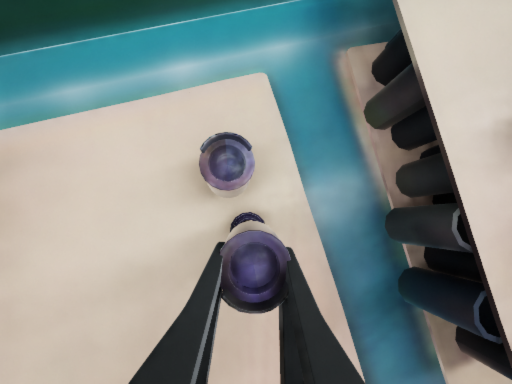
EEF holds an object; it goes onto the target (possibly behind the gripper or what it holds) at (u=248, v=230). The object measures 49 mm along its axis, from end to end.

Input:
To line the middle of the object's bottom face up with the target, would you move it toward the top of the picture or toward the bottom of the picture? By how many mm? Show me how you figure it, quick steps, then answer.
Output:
Leading end at [252, 247], target at [248, 230]
Gap along the axis ≈ 19.7 mm
Pushed straight on, it lands at [249, 243]
Its miss has a component of 12.9 px toward the bottom of the picture
Scale that way ≈ 1.53 px/mm
Offset = 12.9 / 1.53 = 8.4 mm
So: 8.4 mm up
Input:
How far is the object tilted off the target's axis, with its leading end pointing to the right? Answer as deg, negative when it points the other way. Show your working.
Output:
Leading end at [252, 247]
30 mm back along its center line: [253, 260]
If it were straight, that would be at [257, 254]
The difference has a component of 4.3 px to the left
At about 2.2 px/mm, that's 4.3 / 2.2 = 2.0 mm
Its back end leans asin(2.0 / 30) = 4° that way, so its leading end points to the right
So: +4
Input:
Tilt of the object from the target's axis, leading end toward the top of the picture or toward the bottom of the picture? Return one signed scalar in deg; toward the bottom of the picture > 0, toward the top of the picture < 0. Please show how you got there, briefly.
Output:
Leading end at [252, 247]
30 mm back along its center line: [253, 260]
If it were straight, that would be at [257, 254]
The difference has a component of 5.8 px toward the bottom of the picture
At about 2.26 px/mm, that's 5.8 / 2.26 = 2.6 mm
Its back end leans asin(2.6 / 30) = 5° that way, so its leading end points toward the top of the picture
So: -5
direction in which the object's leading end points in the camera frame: [-0.04, 0.03, 1.00]
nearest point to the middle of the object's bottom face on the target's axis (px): [251, 232]
